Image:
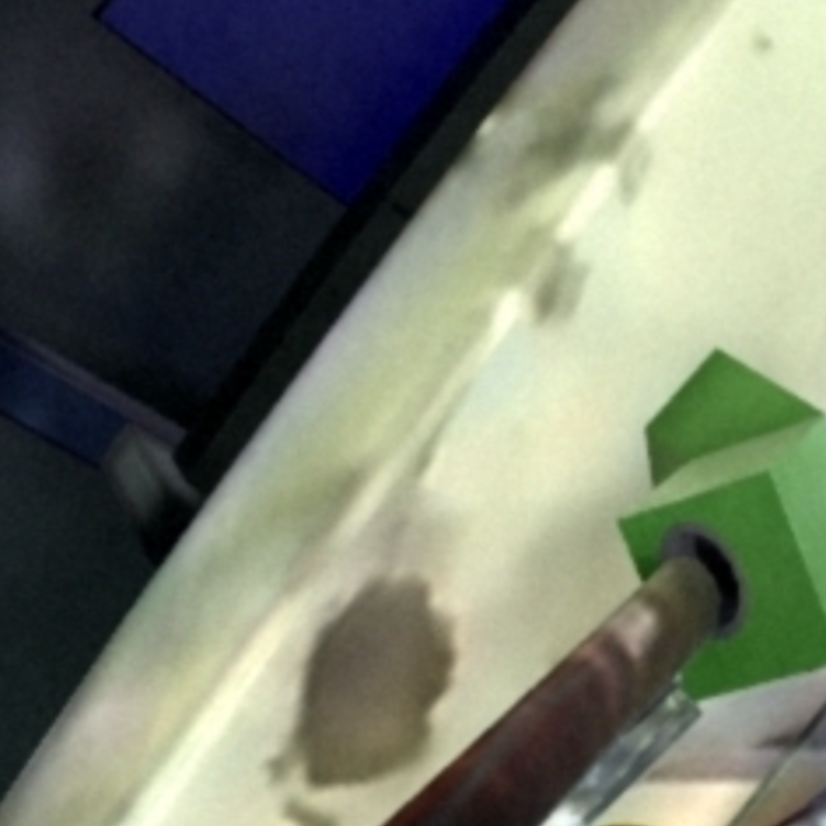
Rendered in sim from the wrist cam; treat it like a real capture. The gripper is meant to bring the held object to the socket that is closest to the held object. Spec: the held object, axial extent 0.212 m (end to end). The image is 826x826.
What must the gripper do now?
Tilt the held object's rear end 4° right and 4° up in the image, pivoting on its leading end. Then guide it straight in.
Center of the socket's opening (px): (702, 581)
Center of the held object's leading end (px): (699, 586)
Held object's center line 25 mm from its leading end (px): (627, 661)
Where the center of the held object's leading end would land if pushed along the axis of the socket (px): (704, 581)
